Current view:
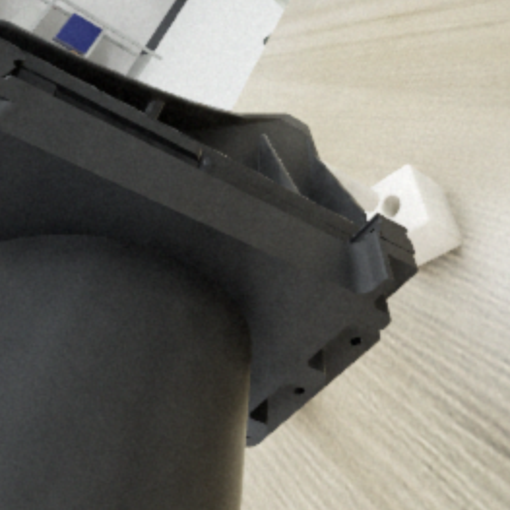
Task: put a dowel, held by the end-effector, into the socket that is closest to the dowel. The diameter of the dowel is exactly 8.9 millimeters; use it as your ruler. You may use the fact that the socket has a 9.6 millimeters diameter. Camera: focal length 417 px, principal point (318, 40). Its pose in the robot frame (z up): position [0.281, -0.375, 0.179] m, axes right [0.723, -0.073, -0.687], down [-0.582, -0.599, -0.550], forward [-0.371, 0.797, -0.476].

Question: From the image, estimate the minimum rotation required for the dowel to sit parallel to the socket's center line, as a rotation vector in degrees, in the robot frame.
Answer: [10, 10, 0]
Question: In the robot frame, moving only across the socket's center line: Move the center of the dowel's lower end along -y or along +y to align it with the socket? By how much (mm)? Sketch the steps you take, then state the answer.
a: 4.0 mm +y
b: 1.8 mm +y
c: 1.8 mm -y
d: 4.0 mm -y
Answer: Move down in the image ≈ -2.7 mm, along [-0.75, -0.66, 0.00]
Move farther from the camera ≈ 3.0 mm, along [-0.66, 0.75, 0.00]
y: -2.7 × -0.66 + 3.0 × 0.75 = 4.0 mm
=> a
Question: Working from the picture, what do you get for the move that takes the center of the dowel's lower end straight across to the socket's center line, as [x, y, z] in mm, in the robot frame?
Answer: [0.0, 4.1, 0.0]
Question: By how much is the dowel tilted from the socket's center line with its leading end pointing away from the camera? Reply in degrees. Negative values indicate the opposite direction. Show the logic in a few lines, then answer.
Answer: If it were straight, the dowel would be seen about 44° from end-on
It's seen about 58° from end-on
Its back end leans 58 - 44 = 14° farther from the camera, so its leading end points closer to the camera
=> -14
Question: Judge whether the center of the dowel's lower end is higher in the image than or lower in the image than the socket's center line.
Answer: lower
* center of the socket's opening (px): (390, 205)
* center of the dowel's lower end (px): (372, 202)
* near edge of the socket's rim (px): (398, 210)
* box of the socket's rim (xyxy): [381, 194, 399, 217]
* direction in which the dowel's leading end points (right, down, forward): [0.80, 0.54, 0.26]
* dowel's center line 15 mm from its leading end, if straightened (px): (349, 189)
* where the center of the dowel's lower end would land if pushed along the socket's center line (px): (392, 214)
